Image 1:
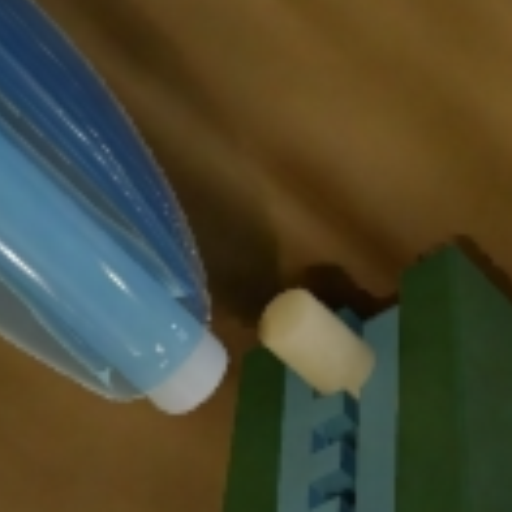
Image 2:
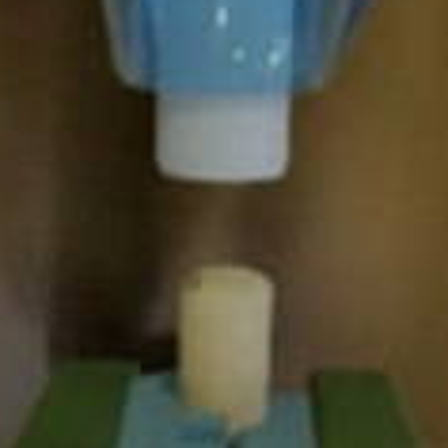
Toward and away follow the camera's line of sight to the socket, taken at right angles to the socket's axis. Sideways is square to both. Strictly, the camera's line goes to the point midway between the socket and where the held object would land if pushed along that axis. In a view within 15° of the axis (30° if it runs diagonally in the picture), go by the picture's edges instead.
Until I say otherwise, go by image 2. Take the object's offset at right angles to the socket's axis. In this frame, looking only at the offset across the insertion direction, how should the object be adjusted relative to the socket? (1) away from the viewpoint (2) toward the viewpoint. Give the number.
2
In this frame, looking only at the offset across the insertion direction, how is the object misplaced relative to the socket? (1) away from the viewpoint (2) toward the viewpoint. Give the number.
1
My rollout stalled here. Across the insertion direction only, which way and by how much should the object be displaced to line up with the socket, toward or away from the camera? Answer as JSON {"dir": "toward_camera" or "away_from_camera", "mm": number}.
{"dir": "toward_camera", "mm": 10}
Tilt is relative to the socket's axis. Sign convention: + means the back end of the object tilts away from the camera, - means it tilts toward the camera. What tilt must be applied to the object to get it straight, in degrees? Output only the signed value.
-6
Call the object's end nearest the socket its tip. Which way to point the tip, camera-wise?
Away from the camera.
